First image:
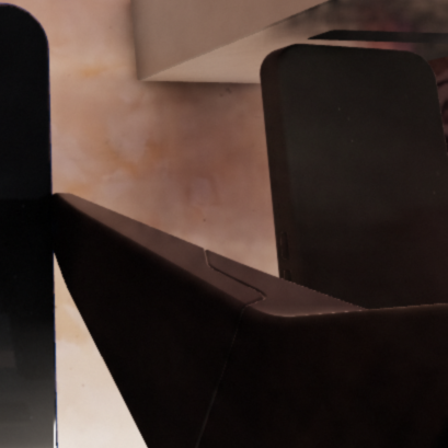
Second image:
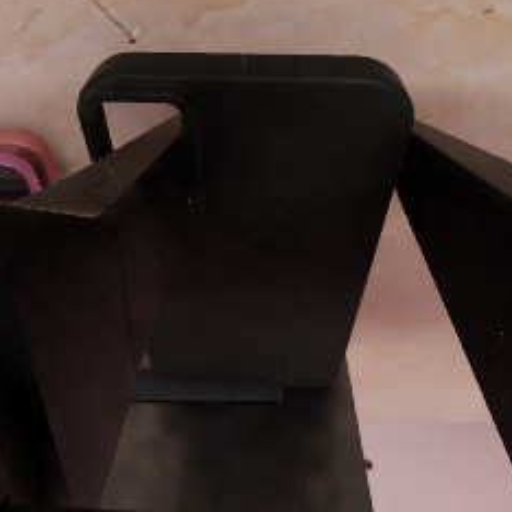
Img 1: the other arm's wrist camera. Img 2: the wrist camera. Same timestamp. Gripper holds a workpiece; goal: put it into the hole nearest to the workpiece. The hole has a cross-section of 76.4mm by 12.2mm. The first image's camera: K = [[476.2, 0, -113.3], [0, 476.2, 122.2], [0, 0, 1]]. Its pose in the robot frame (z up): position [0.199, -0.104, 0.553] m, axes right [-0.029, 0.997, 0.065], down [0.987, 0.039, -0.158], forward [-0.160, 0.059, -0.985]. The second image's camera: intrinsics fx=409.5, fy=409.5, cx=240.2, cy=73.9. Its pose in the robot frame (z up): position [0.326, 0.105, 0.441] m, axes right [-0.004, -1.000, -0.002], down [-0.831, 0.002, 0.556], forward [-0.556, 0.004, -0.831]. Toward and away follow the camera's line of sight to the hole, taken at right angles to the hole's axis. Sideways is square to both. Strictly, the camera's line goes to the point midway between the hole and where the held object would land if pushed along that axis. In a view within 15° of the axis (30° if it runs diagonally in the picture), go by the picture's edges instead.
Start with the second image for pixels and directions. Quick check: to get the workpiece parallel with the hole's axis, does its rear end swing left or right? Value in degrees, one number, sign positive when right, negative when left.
-1
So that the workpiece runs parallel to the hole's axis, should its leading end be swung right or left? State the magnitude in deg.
Right, 1 degree
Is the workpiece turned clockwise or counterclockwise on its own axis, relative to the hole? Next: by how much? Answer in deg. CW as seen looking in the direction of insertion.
Clockwise, 2 degrees
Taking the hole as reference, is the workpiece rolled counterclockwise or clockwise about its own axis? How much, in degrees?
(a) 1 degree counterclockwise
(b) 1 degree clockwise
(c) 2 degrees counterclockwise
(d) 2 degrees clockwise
d
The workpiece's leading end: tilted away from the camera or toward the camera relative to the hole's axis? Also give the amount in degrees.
0 degrees
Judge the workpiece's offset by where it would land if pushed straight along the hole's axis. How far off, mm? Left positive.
-23.4 mm
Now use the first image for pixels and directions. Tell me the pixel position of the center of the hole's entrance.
(400, 37)
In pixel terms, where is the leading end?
(344, 49)
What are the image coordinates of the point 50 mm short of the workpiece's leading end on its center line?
(358, 165)
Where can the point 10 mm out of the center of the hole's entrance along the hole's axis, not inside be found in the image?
(404, 59)
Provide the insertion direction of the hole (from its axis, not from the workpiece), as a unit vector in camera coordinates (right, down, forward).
[0.00, -0.99, 0.16]
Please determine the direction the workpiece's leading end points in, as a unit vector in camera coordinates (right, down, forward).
[0.03, -0.99, 0.15]
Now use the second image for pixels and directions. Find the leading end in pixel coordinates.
(244, 370)
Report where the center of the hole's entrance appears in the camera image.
(188, 385)
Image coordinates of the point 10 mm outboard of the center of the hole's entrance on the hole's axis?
(186, 375)
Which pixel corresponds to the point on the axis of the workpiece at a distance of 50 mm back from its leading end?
(244, 307)
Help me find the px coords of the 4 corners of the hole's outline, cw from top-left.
(102, 367), (279, 368), (281, 403), (93, 402)
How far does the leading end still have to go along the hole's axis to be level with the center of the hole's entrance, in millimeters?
5.0 mm
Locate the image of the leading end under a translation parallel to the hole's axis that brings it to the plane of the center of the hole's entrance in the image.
(244, 375)
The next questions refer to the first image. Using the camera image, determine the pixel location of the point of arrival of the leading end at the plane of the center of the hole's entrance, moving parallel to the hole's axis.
(342, 38)
